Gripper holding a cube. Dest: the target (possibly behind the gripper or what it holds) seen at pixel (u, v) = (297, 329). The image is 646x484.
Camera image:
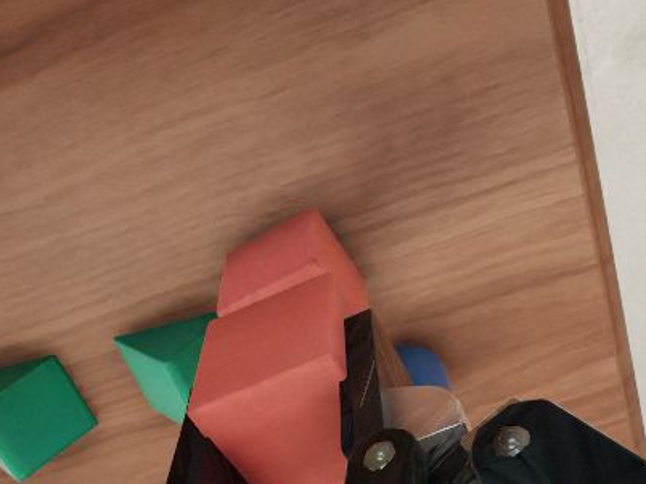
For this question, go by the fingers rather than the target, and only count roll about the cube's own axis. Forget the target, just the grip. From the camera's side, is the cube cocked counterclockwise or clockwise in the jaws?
clockwise
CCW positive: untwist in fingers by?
+2°
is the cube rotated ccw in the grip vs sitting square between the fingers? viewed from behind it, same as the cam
no
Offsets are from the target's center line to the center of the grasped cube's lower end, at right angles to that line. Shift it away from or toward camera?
Away
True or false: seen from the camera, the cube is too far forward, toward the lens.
True
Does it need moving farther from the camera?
Yes.
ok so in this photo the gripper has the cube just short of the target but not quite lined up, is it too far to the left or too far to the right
too far to the right
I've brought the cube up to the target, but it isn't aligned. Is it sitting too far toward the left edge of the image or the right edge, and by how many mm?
The right edge, 1 mm
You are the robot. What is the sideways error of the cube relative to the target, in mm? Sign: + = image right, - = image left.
+1 mm
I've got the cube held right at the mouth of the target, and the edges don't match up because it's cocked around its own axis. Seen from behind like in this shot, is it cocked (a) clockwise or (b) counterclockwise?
a
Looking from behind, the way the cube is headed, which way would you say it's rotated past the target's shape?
Clockwise.
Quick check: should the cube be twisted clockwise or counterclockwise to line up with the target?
counterclockwise
